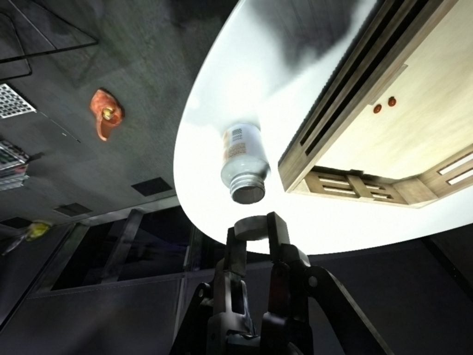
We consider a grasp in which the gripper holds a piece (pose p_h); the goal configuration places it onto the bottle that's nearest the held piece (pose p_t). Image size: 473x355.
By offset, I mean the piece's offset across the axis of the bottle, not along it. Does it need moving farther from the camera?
No.
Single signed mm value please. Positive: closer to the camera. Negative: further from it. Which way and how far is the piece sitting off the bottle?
-7
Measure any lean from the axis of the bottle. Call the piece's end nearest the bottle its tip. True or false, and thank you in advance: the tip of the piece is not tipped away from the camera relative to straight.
True
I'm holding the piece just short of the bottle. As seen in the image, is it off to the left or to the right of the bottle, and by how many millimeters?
To the right, 4 mm
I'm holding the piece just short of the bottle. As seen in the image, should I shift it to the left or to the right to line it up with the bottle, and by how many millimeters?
To the left, 4 mm
